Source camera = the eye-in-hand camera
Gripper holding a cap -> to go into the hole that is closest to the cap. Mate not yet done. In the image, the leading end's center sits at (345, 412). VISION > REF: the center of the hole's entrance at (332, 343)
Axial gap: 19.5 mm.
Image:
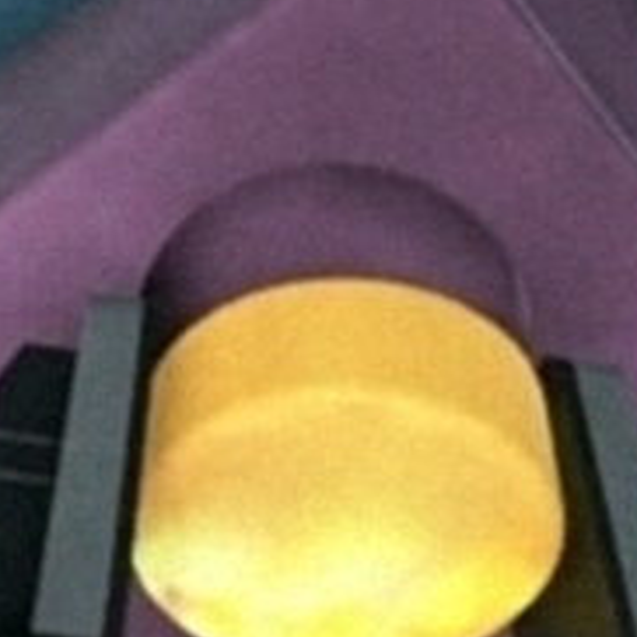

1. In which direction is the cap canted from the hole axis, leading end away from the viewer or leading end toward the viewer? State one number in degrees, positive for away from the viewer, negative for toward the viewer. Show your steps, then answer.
If it were straight, the cap would be seen about 34° from end-on
It's seen about 48° from end-on
Its back end leans 48 - 34 = 14° away from the viewer, so its leading end points toward the viewer
Answer: -14
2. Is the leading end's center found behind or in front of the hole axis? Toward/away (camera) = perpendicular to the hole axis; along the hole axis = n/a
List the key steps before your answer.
Leading end at (345, 412), hole at (332, 343)
Gap along the axis ≈ 19.5 mm
Pushed straight in, it lands at (336, 311)
Its miss has a component of 31.2 px toward the viewer
Scale that way ≈ 7.89 px/mm
Offset = 31.2 / 7.89 = 4.0 mm
Answer: in front
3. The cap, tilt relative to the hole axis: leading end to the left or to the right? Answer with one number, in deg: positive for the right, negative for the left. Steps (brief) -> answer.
Leading end at (345, 412)
10 mm back along its center line: (349, 495)
If it were straight, that would be at (351, 475)
The difference has a component of 3.6 px to the left
At about 11.04 px/mm, that's 3.6 / 11.04 = 0.3 mm
Its back end leans asin(0.3 / 10) = 2° that way, so its leading end points to the right
Answer: 2
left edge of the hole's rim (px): (133, 360)
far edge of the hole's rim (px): (347, 507)
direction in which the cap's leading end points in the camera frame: [-0.01, -0.60, 0.80]
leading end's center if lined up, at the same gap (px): (341, 446)
